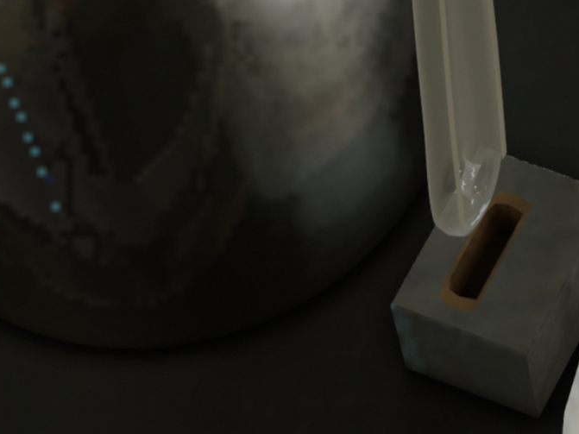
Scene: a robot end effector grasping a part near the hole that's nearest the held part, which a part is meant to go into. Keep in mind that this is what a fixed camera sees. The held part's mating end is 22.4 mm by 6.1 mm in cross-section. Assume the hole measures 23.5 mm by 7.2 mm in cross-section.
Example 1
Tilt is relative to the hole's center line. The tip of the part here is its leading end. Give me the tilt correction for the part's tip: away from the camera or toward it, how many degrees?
Away from the camera, 4°
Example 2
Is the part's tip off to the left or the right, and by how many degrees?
The left, 4°
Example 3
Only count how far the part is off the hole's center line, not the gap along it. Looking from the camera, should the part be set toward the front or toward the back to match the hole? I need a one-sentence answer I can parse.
It should be set toward the back.
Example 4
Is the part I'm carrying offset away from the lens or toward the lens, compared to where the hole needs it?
It's offset toward the lens.
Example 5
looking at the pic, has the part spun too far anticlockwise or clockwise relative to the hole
anticlockwise
